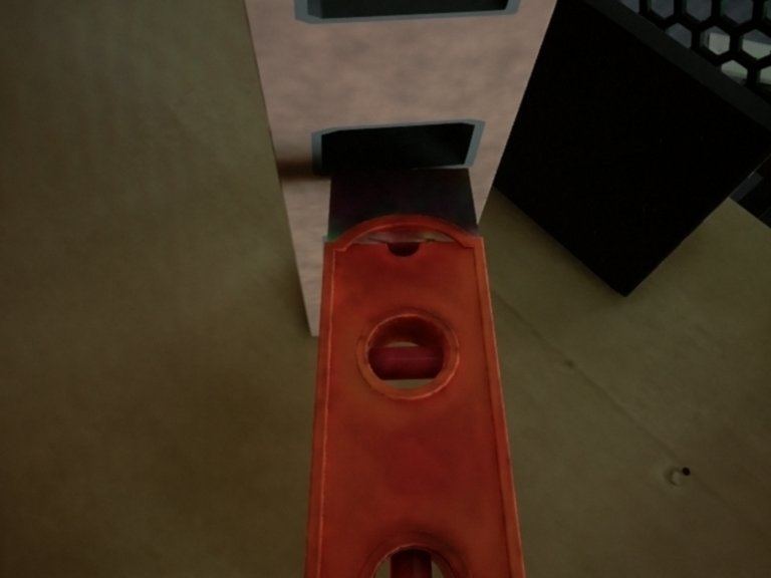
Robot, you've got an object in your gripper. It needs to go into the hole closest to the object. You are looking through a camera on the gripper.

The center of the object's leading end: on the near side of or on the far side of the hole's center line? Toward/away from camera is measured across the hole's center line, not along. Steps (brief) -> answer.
Leading end at [399, 175], hole at [396, 149]
Gap along the axis ≈ 4.8 mm
Pushed straight in, it lands at [397, 162]
Its miss has a component of 13.2 px to the far side
Scale that way ≈ 2.05 px/mm
Offset = 13.2 / 2.05 = 6.4 mm
=> far side
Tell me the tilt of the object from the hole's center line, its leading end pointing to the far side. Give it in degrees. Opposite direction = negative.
10
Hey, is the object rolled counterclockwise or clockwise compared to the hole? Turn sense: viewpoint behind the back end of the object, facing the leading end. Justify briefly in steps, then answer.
Across its leading end, its midline runs from [331, 176] to [466, 175]
Matched to the hole, that would run from [331, 174] to [465, 176]
So it's rolled about 2° counterclockwise
=> counterclockwise
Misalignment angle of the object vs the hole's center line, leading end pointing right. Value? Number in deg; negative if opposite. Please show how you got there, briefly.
Leading end at [399, 175]
50 mm back along its center line: [404, 321]
If it were straight, that would be at [421, 333]
The difference has a component of 15.4 px left
At about 3.89 px/mm, that's 15.4 / 3.89 = 4.0 mm
Its back end leans asin(4.0 / 50) = 5° that way, so its leading end points right
=> 5
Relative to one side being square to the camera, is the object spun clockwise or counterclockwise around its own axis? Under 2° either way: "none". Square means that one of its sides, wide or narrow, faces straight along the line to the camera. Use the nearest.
clockwise
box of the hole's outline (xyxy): [318, 121, 476, 174]
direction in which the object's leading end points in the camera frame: [-0.01, -0.84, 0.55]
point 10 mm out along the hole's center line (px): [400, 177]
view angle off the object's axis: 46°
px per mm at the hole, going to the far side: 2.1
